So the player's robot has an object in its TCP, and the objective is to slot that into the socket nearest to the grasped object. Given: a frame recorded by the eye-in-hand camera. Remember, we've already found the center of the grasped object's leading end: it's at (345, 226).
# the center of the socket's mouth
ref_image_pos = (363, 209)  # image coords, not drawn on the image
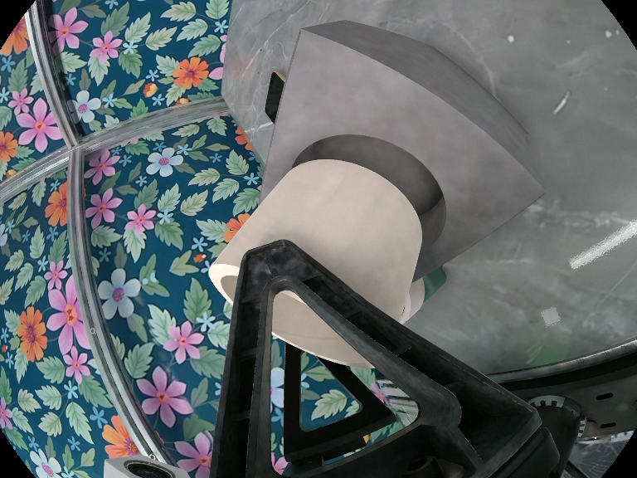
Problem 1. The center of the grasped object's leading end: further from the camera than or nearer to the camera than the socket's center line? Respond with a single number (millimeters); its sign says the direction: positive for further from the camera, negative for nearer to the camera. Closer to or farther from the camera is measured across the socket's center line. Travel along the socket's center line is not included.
9.8
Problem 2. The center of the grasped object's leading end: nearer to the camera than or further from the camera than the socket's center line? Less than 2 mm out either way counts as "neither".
Further
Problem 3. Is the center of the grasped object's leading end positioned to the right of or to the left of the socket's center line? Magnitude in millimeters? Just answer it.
Left, 4.8 mm
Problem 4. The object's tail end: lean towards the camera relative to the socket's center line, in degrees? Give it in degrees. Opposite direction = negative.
0
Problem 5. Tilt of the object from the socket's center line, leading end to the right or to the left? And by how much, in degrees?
Right, 2°
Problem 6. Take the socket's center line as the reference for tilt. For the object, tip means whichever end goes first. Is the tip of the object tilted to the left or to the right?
The tip is tilted to the right.
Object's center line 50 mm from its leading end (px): (300, 309)
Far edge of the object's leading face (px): (330, 262)
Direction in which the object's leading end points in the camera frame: [0.43, -0.72, 0.55]
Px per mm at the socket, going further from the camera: 1.4
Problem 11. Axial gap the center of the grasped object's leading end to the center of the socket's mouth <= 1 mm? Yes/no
No
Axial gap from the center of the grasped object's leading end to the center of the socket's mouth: 7.3 mm
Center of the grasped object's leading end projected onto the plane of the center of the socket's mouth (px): (349, 216)
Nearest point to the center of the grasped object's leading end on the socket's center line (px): (358, 218)
